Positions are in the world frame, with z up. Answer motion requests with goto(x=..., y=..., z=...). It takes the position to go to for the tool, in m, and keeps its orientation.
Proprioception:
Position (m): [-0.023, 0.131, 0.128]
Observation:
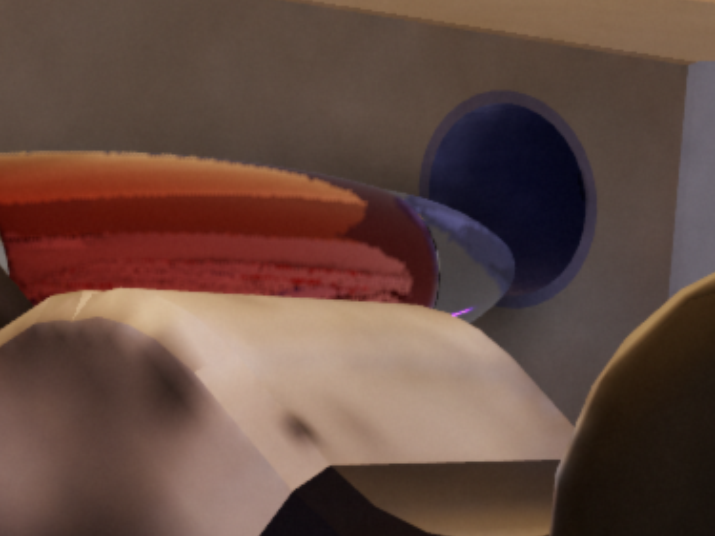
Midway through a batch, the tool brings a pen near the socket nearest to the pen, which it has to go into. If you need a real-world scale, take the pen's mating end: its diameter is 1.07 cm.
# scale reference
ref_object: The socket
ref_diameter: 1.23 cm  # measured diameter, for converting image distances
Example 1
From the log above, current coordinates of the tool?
[-0.023, 0.131, 0.128]
